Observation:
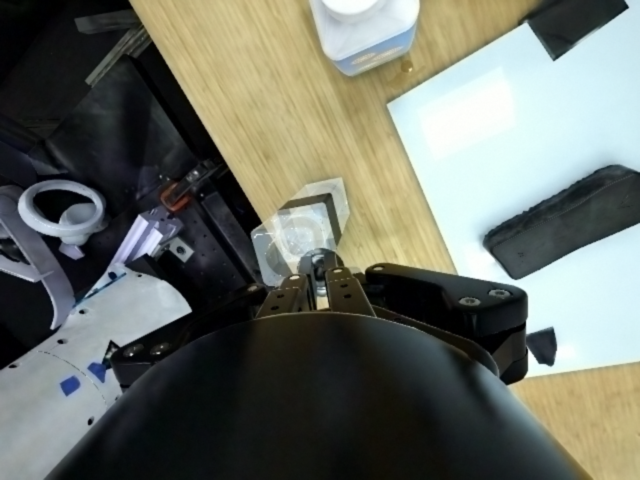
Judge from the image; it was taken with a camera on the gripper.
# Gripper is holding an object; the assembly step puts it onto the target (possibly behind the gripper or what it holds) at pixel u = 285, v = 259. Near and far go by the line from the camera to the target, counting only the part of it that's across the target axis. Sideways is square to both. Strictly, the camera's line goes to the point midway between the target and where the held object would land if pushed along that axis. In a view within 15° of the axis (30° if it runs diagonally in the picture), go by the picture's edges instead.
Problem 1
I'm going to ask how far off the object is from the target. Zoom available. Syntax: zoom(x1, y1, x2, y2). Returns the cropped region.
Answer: zoom(160, 100, 440, 380)
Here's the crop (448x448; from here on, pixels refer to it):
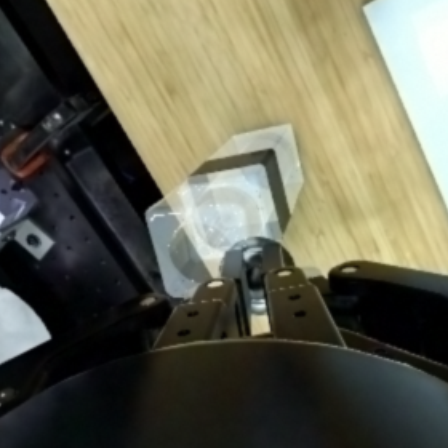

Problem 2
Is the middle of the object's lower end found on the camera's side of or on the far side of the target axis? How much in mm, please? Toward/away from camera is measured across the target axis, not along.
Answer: Camera's side, 13.4 mm

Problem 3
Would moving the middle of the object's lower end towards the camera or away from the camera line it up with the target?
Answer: Away

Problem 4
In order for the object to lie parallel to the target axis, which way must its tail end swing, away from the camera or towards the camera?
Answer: Away

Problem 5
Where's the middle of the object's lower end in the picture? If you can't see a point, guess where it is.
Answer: [257, 275]

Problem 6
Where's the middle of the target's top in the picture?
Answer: [201, 255]

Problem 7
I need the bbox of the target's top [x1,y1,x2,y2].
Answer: [141, 204, 259, 298]

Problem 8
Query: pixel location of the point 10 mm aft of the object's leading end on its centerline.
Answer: [256, 278]

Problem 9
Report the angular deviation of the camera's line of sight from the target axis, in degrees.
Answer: 36°

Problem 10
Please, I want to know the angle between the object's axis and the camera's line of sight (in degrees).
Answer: 6°

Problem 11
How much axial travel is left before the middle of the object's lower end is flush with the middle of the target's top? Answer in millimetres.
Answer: 12.9 mm

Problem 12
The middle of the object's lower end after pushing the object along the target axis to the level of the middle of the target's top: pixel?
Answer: [264, 260]

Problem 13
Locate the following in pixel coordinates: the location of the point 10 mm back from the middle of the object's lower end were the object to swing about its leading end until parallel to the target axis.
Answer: [251, 289]
